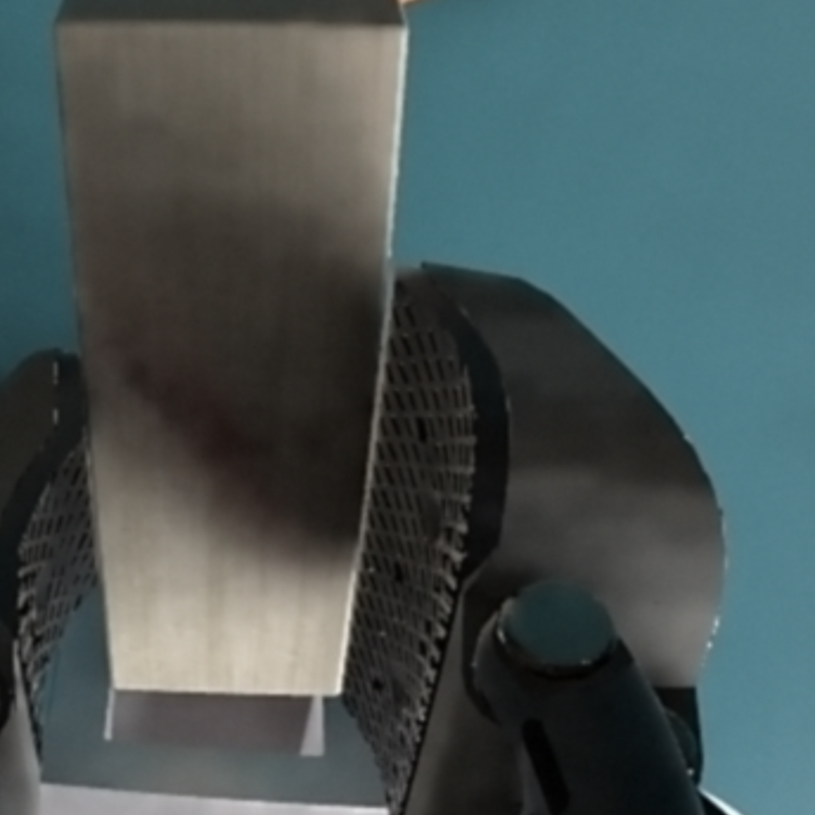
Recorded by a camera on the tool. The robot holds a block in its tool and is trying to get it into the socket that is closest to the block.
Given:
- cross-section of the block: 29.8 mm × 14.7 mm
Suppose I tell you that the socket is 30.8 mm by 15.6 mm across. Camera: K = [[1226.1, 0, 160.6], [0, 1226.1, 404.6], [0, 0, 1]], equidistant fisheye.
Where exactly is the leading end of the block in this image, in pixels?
(227, 650)
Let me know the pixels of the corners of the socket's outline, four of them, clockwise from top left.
(114, 652), (321, 668), (323, 756), (104, 739)
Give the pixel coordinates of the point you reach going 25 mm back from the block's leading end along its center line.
(229, 520)
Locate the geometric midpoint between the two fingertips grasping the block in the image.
(228, 376)
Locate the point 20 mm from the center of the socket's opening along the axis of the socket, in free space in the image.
(229, 615)
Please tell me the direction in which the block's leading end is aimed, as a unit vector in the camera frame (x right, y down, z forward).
[0.03, 0.76, 0.64]
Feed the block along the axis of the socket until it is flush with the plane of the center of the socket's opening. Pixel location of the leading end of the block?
(217, 713)
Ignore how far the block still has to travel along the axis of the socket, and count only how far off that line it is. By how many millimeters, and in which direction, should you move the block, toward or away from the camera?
1.6 mm away from the camera
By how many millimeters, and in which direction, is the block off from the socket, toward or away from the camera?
1.6 mm toward the camera
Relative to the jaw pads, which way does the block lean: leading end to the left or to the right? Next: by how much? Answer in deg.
0 degrees
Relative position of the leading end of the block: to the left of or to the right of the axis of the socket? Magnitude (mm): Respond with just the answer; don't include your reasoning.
0.4 mm right
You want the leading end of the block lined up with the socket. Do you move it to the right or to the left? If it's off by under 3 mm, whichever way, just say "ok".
ok
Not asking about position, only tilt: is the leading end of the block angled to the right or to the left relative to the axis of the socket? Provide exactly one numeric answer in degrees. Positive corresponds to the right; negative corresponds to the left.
5
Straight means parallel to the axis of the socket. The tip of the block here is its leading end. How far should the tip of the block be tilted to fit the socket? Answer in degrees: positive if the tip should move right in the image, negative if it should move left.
-5°
